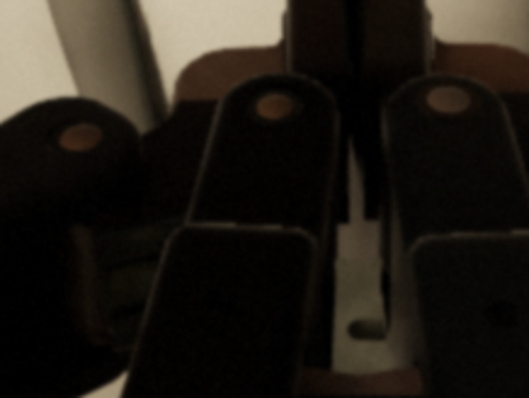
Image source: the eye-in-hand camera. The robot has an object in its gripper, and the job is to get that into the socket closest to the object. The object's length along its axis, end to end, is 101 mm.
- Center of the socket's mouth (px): [373, 329]
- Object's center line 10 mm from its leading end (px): [359, 203]
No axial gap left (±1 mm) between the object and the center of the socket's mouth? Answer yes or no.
No
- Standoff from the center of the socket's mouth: 12.2 mm
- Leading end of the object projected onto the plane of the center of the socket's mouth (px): [370, 315]
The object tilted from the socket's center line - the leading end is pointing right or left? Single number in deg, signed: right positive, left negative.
-10
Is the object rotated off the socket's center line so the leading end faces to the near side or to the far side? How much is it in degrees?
Near side, 2 deg
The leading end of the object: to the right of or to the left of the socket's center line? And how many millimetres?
0.0 mm
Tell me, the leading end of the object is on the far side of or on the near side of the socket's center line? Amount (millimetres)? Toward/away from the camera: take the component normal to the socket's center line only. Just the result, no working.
Far side, 2.9 mm
